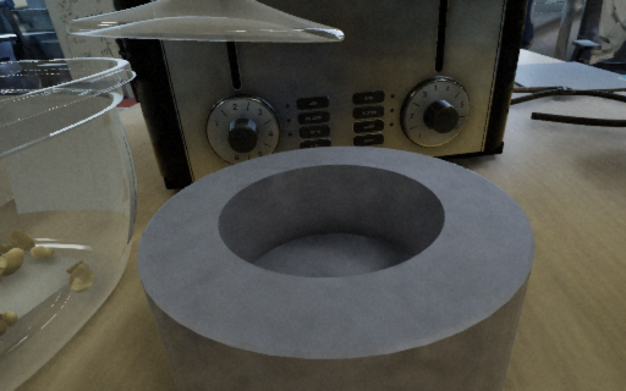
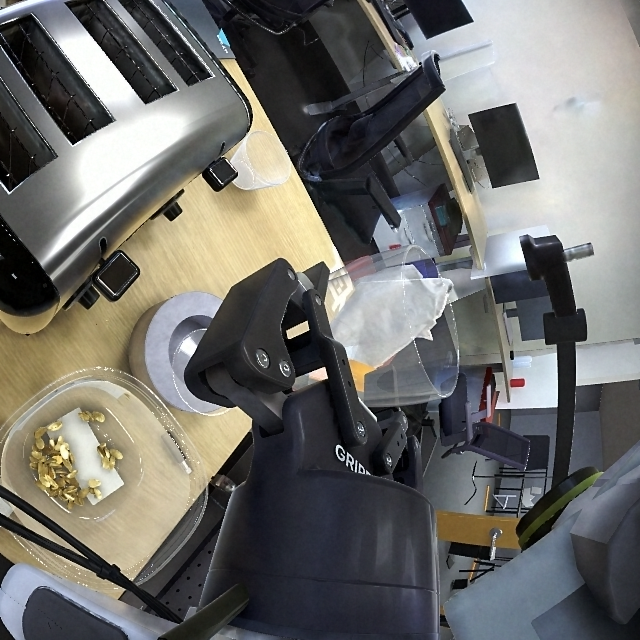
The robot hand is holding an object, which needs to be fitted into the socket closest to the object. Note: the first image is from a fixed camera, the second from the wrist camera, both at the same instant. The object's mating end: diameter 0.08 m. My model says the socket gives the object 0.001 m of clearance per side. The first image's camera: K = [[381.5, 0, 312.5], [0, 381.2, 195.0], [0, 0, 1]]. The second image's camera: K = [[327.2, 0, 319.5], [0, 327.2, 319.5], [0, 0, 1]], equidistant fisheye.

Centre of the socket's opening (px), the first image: [329, 206]
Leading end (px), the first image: [216, 37]
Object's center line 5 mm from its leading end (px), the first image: [214, 20]
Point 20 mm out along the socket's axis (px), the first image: [326, 156]
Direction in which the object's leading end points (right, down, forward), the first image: [-0.03, 0.92, 0.39]
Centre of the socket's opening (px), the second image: [202, 352]
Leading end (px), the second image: [210, 372]
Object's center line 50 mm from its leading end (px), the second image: [244, 365]
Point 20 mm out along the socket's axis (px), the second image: [211, 351]
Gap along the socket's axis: 60.4 mm
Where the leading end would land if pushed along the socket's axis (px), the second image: [181, 371]
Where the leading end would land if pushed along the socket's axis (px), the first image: [244, 206]
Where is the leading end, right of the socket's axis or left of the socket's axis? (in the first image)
Left
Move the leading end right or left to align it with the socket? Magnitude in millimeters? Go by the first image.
Right, 32.0 mm
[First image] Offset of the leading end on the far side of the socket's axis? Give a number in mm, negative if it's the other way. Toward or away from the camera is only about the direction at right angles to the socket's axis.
+7.5
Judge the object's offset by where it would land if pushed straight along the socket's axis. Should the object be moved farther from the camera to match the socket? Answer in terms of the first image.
No
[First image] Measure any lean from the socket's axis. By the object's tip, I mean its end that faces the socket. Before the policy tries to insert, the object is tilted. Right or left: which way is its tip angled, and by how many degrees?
Left, 6 degrees
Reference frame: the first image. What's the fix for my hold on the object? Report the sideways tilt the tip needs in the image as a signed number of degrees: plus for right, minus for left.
6°
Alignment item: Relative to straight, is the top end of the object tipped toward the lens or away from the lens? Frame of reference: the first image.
The top end is tipped 3° away from the lens.
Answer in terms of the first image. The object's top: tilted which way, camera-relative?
Away from the camera.
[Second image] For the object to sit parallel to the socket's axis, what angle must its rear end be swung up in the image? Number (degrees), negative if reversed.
-7
